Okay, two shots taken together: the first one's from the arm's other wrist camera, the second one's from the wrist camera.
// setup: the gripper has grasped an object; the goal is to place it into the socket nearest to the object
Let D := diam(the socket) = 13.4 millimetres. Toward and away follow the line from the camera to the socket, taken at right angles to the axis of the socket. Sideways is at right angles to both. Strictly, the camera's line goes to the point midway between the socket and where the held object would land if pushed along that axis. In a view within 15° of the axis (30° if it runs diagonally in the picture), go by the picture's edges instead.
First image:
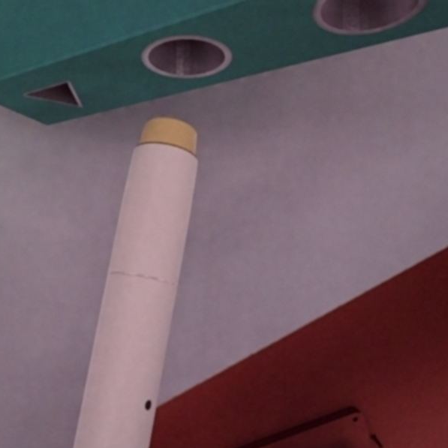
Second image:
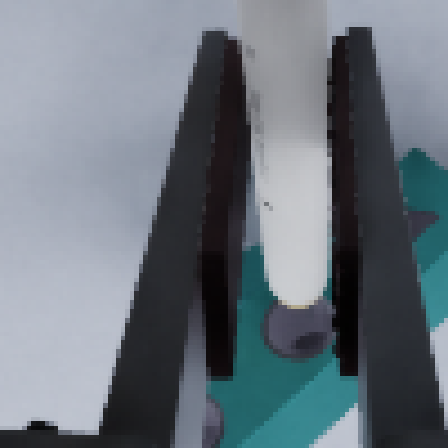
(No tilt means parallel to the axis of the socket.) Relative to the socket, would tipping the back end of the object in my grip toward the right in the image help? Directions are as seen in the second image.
No
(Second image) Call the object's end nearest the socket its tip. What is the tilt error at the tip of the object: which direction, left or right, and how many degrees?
Left, 8°
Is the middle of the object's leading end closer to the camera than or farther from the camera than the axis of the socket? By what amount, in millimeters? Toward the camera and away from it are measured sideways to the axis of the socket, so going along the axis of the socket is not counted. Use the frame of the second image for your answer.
Farther, 2.4 mm
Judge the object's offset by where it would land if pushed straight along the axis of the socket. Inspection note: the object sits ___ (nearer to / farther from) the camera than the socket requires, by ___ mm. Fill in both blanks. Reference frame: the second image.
Farther from, 2.4 mm
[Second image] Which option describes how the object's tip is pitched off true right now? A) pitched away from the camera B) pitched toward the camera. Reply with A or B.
A
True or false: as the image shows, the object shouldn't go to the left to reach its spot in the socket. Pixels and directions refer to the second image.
False
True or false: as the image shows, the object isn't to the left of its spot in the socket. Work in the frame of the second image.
True
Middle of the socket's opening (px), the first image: (186, 58)
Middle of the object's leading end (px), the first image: (171, 128)
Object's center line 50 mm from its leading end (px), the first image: (118, 409)
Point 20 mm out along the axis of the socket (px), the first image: (184, 171)
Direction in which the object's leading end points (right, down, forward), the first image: [0.18, -0.97, 0.13]
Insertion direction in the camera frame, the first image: [0.02, -1.00, 0.07]
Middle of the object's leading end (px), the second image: (298, 287)
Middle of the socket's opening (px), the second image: (299, 325)
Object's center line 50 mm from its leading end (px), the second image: (292, 175)
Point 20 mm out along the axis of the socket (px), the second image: (280, 286)
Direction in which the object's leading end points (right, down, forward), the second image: [0.07, 0.62, 0.79]
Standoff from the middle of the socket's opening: 11.4 mm
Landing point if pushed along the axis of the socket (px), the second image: (308, 309)
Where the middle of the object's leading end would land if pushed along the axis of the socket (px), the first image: (172, 66)
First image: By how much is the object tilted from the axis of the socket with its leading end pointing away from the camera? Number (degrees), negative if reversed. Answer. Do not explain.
4
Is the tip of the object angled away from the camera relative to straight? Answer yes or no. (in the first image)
yes
